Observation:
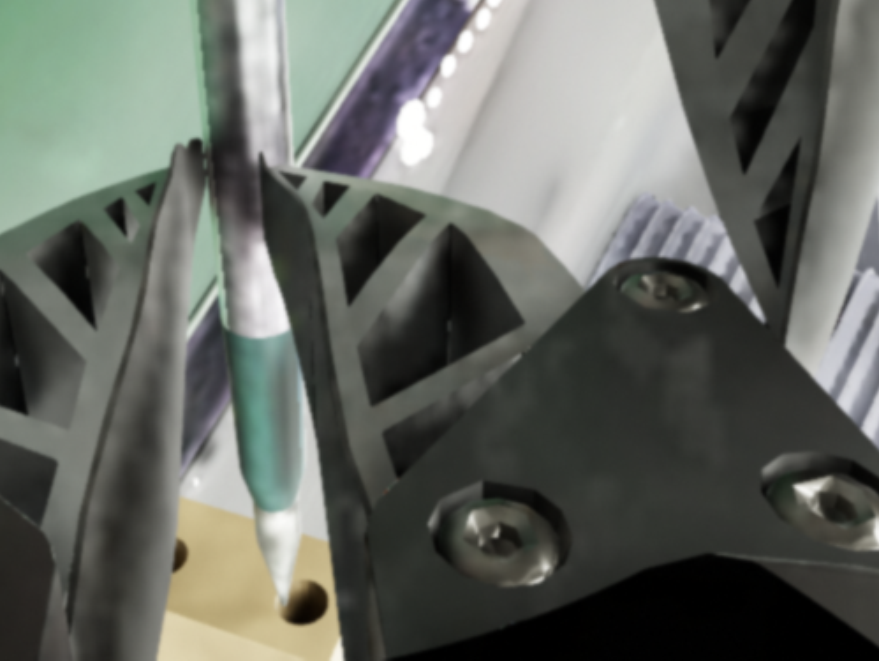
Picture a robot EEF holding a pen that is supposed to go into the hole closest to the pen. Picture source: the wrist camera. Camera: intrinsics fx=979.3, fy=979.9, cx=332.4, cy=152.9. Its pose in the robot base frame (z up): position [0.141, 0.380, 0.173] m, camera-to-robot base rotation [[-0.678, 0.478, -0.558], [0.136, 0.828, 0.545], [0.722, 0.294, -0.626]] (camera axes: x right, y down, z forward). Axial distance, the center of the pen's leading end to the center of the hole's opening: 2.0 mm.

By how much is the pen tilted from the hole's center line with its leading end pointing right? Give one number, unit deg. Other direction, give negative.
1
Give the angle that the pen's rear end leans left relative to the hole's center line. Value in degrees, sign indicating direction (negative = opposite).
1
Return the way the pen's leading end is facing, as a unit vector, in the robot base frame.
[0.17, 0.99, 0.02]
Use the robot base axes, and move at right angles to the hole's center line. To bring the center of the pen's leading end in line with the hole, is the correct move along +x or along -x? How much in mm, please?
-x, 3.2 mm
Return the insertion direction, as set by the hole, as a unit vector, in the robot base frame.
[0.17, 0.99, 0.00]
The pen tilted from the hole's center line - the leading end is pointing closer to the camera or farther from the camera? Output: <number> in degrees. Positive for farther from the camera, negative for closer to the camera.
-1
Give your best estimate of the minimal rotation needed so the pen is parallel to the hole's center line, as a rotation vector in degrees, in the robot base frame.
[-1, 0, 0]
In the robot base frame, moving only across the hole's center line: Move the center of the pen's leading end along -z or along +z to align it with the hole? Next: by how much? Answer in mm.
+z, 0.6 mm
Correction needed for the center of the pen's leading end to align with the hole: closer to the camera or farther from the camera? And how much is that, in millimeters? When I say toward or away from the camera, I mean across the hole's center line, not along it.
farther, 1.7 mm
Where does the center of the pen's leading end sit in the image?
(283, 603)
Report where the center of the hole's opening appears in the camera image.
(301, 601)
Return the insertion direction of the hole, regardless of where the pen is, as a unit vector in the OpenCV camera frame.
[0.02, 0.90, 0.44]
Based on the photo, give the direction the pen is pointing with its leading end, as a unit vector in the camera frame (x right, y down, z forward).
[0.03, 0.90, 0.43]
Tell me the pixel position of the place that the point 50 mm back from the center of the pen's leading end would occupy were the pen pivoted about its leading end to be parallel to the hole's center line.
(268, 342)
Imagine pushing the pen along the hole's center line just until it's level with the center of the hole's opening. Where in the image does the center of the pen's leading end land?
(284, 612)
